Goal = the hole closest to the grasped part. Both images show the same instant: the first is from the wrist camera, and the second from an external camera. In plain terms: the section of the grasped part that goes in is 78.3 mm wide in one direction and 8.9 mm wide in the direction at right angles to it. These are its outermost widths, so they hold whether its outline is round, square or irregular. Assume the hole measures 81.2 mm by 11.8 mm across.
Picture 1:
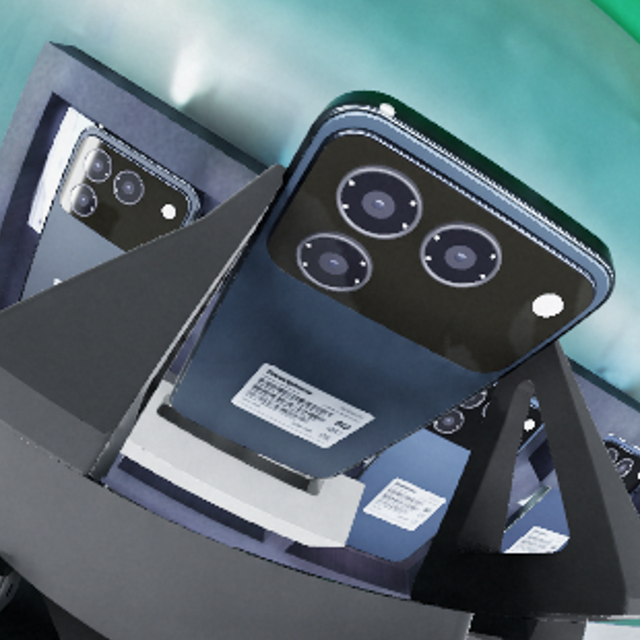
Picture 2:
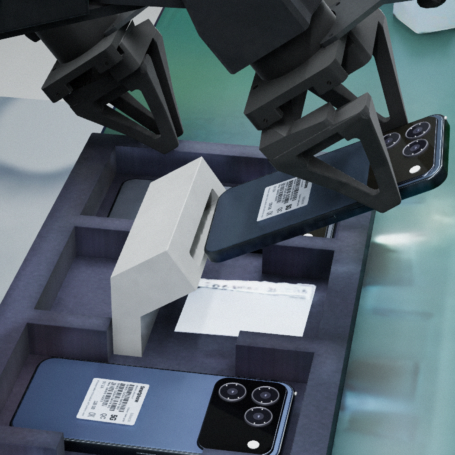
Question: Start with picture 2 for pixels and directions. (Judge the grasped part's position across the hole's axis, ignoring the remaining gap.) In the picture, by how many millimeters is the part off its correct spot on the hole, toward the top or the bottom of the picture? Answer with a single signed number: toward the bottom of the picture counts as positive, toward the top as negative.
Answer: +3.5 mm

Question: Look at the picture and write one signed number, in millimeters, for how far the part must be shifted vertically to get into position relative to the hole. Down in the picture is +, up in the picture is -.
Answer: -3.5 mm

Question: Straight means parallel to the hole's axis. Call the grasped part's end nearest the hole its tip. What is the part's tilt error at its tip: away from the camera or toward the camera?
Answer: The tip is off by 4° toward the camera.

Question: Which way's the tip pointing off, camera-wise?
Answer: Toward the camera.

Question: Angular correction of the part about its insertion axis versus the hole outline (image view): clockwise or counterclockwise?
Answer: clockwise

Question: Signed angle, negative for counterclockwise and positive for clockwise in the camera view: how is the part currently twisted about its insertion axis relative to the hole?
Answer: -2°

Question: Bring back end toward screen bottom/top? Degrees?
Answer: Toward screen top, 5°

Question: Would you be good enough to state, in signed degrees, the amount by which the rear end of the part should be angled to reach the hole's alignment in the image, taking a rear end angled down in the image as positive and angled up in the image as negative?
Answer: -5°

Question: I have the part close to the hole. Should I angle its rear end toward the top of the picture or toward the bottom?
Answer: Top
